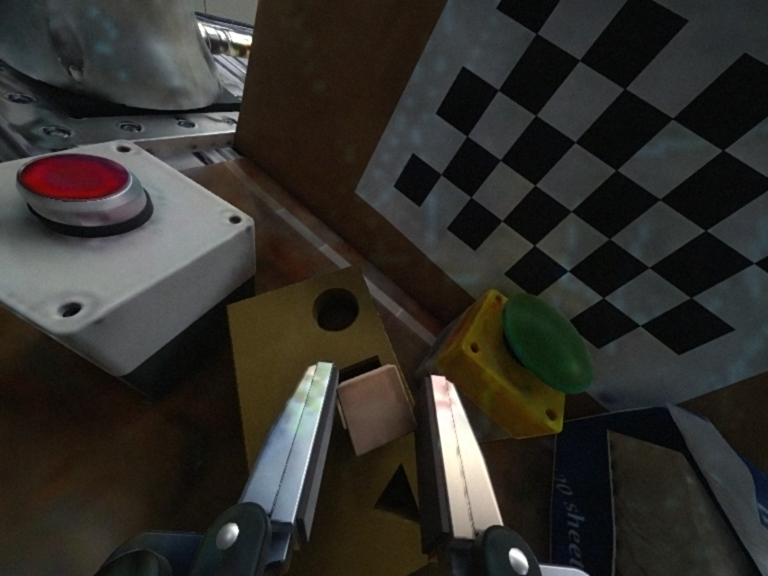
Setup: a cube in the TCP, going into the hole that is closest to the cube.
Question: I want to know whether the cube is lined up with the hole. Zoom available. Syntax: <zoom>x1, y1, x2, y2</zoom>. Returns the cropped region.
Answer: <zoom>300, 320, 470, 490</zoom>
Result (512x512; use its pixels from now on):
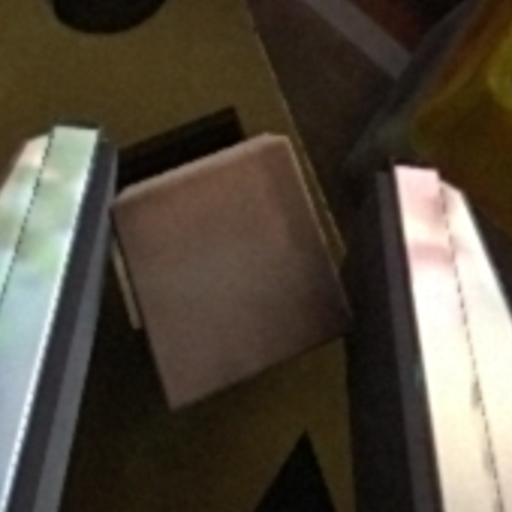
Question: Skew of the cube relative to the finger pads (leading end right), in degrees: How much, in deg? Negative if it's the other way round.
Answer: -1
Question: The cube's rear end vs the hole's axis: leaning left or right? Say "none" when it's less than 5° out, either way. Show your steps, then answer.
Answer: Leading end at (221, 238)
10 mm back along its center line: (226, 252)
If it were straight, that would be at (220, 236)
The difference has a component of 5.6 px right
At about 8.99 px/mm, that's 5.6 / 8.99 = 0.6 mm
Its rear end leans asin(0.6 / 10) = 3° that way, so its leading end points left
Answer: none
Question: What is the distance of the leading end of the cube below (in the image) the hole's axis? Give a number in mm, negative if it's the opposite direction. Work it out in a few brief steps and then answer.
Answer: Leading end at (221, 238), hole at (186, 210)
Gap along the axis ≈ 6.0 mm
Pushed straight in, it lands at (222, 239)
Its miss has a component of 28.7 px toward the bottom of the picture
Scale that way ≈ 8.25 px/mm
Offset = 28.7 / 8.25 = 3.5 mm
Answer: 3.5
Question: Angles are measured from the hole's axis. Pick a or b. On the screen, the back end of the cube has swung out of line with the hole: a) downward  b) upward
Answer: a
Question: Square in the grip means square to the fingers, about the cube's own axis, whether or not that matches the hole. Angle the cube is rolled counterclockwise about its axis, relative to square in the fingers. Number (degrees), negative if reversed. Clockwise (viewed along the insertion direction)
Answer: 26
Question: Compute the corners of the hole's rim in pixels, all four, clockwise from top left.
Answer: (86, 162), (233, 104), (292, 261), (133, 331)
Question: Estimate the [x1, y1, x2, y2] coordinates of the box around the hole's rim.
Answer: [86, 104, 292, 331]
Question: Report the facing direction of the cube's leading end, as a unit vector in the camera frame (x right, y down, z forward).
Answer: [-0.09, 0.28, 0.96]
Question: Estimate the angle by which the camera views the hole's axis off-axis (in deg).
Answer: 4°
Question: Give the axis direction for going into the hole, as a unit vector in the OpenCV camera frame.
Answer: [-0.03, 0.43, 0.90]
